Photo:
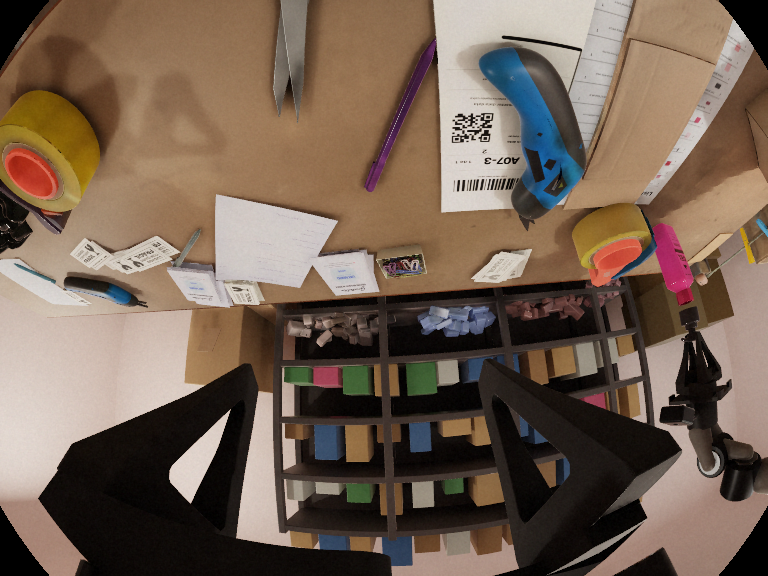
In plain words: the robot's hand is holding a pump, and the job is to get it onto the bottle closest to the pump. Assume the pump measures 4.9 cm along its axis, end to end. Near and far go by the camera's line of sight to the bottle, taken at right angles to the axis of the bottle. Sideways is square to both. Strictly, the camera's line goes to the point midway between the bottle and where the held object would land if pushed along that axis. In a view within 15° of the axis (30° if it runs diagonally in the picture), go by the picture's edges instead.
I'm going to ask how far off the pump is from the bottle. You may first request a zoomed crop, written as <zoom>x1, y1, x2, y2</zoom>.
<zoom>640, 270, 740, 370</zoom>
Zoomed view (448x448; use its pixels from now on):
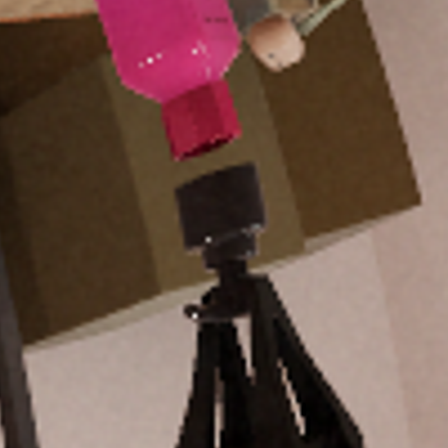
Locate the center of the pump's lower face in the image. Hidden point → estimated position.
(215, 178)
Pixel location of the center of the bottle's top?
(207, 147)
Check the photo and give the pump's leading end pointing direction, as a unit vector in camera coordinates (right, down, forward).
[0.01, -0.94, 0.34]
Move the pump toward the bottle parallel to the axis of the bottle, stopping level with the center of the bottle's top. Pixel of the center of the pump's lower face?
(207, 147)
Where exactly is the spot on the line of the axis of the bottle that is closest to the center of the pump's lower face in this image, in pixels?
(216, 177)
